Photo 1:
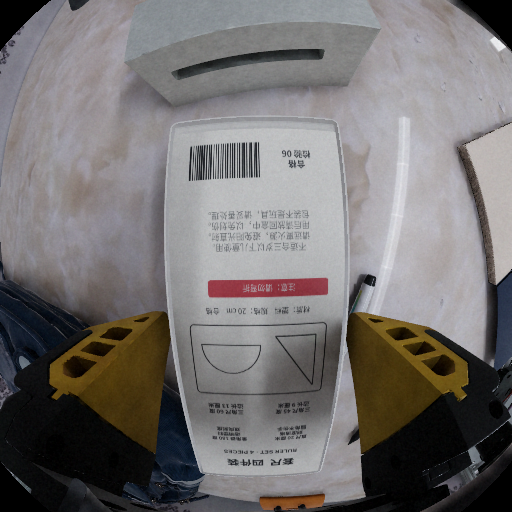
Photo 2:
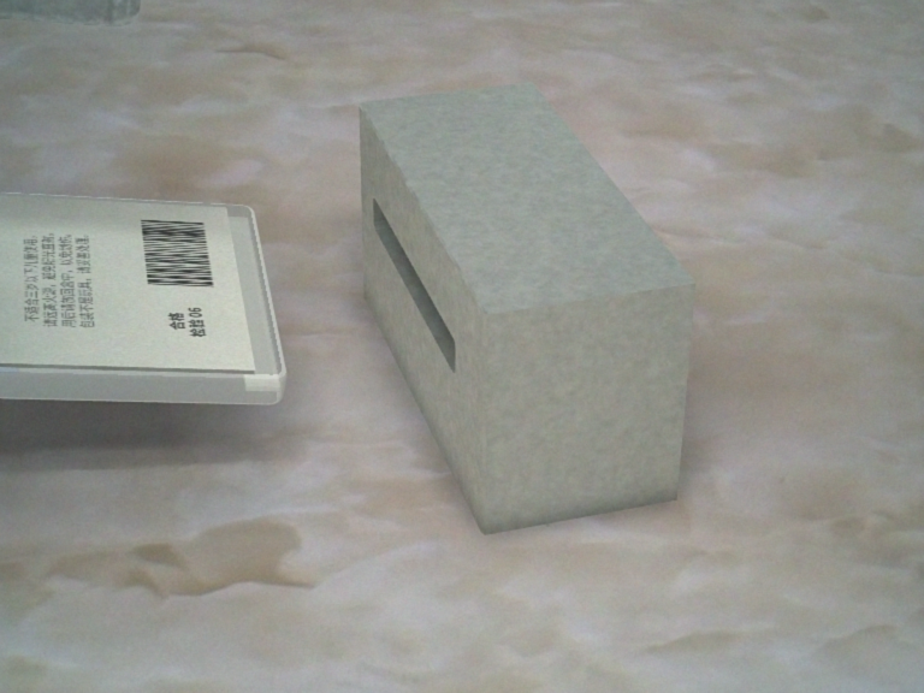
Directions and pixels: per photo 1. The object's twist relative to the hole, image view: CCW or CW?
CW
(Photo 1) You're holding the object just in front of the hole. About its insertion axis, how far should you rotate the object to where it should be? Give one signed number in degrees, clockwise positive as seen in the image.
-5°
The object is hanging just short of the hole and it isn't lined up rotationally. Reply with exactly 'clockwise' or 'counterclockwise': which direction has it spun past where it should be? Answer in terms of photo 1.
clockwise
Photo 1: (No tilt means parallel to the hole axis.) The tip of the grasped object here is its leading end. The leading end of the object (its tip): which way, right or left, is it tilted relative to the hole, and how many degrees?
Right, 5°
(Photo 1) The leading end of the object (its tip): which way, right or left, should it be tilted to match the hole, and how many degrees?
Left, 5°
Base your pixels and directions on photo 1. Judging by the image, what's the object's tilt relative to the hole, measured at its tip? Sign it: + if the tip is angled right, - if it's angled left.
5°
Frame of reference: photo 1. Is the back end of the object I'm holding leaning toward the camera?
Yes.
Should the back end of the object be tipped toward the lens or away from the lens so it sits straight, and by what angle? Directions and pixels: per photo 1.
Away from the lens, 9°
